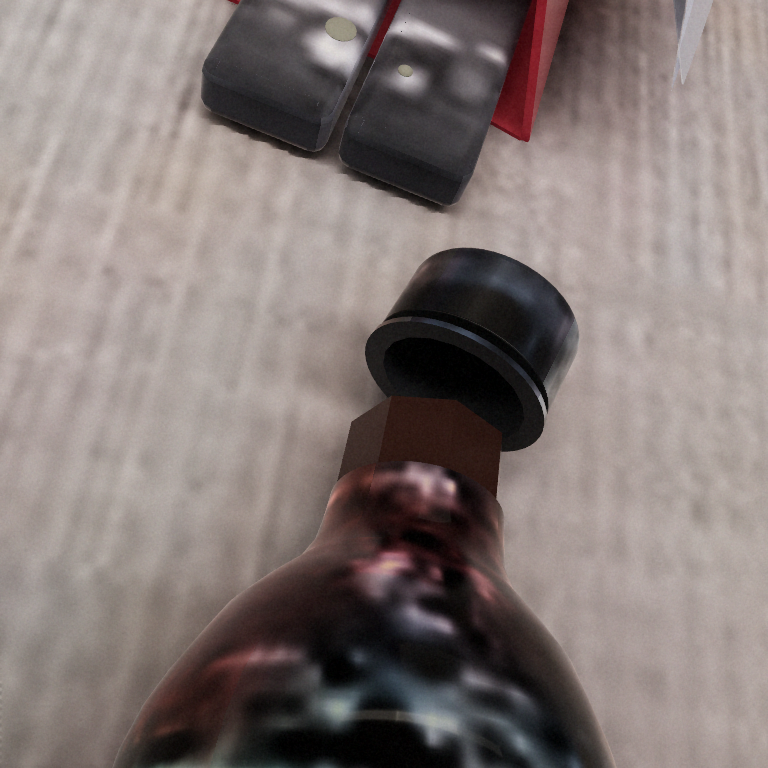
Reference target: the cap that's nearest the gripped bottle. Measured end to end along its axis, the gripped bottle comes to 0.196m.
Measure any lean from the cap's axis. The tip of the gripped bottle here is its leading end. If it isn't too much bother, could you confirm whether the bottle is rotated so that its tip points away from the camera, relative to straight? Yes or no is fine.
Yes
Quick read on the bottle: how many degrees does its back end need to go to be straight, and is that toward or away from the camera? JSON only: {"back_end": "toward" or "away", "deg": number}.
{"back_end": "away", "deg": 13}
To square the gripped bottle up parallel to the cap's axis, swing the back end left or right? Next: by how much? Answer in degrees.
16 degrees left
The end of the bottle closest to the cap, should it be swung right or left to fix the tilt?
It should be swung right.
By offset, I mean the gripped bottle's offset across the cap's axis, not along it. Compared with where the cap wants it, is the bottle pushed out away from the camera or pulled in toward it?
Pushed out
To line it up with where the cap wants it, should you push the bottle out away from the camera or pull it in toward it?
Pull in
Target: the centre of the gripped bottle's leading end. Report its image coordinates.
(427, 445)
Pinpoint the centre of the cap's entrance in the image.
(451, 390)
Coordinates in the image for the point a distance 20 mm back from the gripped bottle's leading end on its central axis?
(410, 555)
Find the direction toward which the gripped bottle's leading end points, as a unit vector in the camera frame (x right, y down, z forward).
[0.15, -0.74, 0.65]
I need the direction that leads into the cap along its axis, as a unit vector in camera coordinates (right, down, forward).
[0.46, -0.75, 0.48]
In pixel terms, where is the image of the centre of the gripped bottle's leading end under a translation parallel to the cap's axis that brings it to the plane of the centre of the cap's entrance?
(448, 408)
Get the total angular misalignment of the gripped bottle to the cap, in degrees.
20
